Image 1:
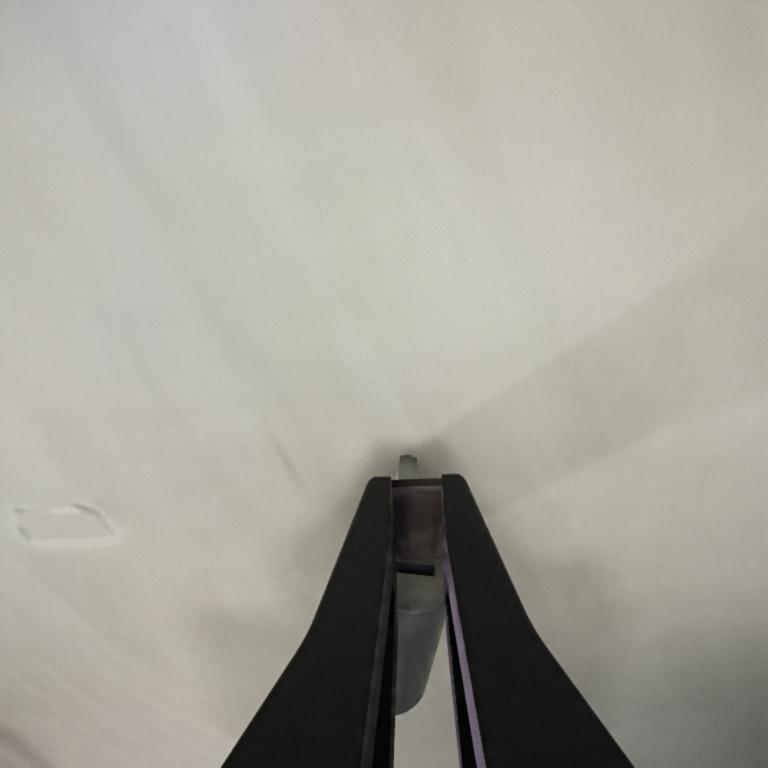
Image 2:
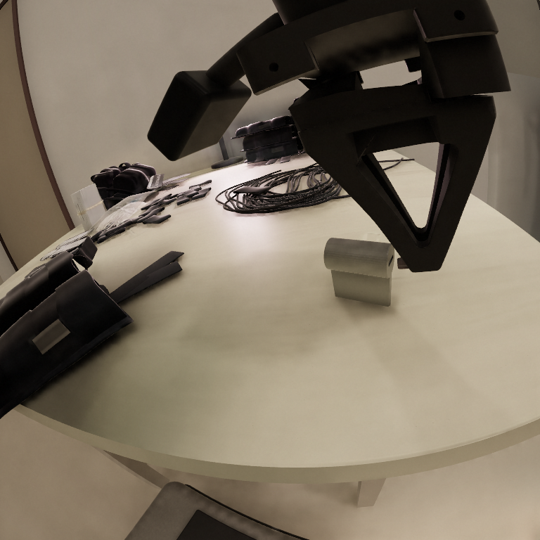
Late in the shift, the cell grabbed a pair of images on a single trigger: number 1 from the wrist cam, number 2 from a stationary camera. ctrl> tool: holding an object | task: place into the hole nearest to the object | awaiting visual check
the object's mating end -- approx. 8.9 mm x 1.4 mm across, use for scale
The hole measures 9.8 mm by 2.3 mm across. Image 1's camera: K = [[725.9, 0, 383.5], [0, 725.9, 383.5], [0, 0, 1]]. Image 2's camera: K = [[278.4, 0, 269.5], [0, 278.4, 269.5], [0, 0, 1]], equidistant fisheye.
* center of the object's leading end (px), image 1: (420, 556)
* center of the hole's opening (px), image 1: (407, 568)
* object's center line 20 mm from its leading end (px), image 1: (414, 483)
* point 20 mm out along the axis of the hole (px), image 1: (424, 487)
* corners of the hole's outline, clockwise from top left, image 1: (379, 559), (435, 565), (435, 576), (378, 570)
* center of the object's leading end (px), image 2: (397, 263)
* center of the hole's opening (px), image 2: (390, 260)
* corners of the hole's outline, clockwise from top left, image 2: (393, 254), (393, 257), (388, 268), (388, 264)
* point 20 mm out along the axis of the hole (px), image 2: (429, 266)
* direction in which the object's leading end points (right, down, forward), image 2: [-0.85, 0.08, 0.52]
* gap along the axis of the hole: 4 mm
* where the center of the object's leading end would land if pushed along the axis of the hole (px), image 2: (390, 262)
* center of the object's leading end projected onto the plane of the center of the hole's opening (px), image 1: (417, 569)
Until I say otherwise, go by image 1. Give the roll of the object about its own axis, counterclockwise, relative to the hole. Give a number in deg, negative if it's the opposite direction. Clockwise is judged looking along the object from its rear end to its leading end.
1
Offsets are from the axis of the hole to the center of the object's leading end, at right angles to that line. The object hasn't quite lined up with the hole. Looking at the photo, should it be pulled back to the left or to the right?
It should be pulled back to the left.
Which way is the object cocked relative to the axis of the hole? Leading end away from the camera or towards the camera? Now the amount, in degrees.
away, 9°
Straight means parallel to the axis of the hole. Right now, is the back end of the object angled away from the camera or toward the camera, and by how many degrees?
Toward the camera, 9 degrees
